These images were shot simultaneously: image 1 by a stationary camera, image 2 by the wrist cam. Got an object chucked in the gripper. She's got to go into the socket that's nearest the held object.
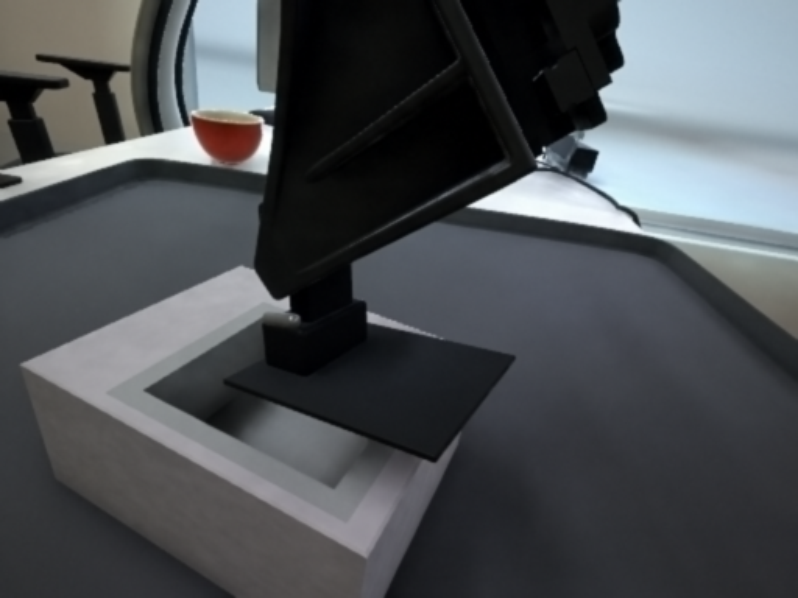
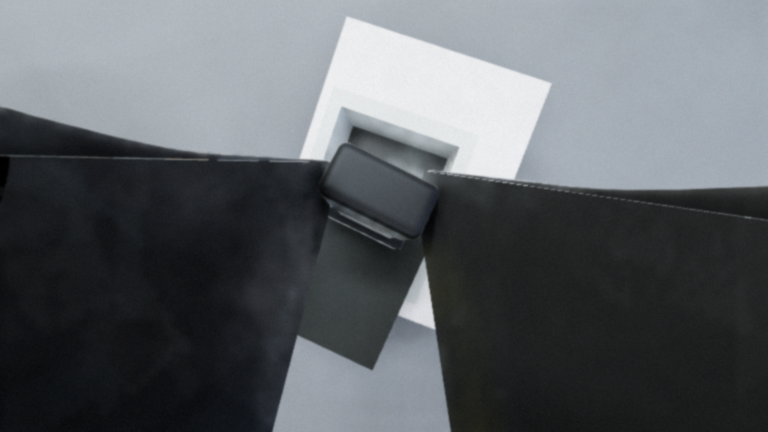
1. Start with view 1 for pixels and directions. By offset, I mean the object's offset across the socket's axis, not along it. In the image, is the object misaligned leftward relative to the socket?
No
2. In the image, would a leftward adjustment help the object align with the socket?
Yes
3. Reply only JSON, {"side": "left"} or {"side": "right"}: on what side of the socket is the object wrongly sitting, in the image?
{"side": "right"}
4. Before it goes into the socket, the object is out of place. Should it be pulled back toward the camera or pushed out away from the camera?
Pushed out
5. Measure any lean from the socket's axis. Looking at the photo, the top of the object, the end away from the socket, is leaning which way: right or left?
left
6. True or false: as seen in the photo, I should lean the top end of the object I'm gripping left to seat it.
False
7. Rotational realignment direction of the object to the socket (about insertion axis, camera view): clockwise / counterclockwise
counterclockwise
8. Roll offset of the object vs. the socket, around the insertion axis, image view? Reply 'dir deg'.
cw 6
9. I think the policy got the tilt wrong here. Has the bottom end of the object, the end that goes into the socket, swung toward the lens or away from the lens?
toward
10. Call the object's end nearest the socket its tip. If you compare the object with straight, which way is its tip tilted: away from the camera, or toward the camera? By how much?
Toward the camera, 10 degrees
